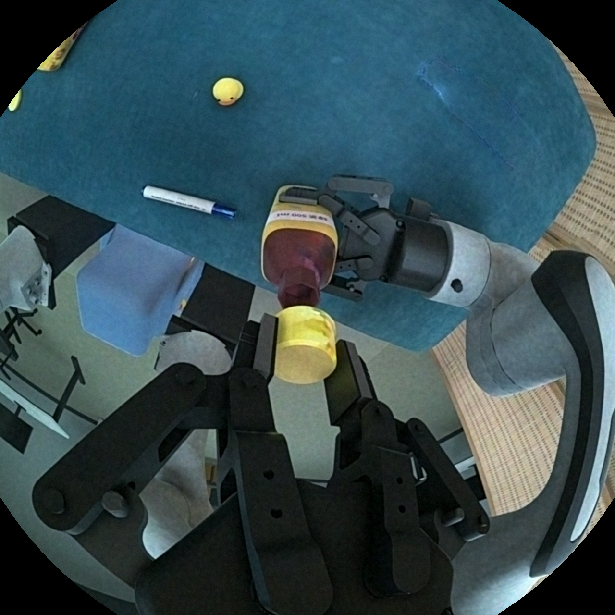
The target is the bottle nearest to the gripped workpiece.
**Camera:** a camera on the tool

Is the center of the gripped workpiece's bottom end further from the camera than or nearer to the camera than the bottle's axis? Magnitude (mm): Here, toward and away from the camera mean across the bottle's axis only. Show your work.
Leading end at x=302, y=331, bottle at x=299, y=299
Gap along the axis ≈ 37.6 mm
Pushed straight on, it lands at x=301, y=287
Its miss has a component of 11.9 px nearer to the camera
Scale that way ≈ 1.28 px/mm
Offset = 11.9 / 1.28 = 9.3 mm
So: 9.3 mm nearer
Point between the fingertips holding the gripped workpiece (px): x=302, y=350
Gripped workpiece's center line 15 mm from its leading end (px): x=302, y=353
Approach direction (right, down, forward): [-0.03, -0.64, 0.77]
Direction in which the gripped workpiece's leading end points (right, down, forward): [0.00, -0.61, 0.79]
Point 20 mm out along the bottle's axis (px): x=299, y=320
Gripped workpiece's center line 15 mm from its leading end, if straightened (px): x=303, y=354
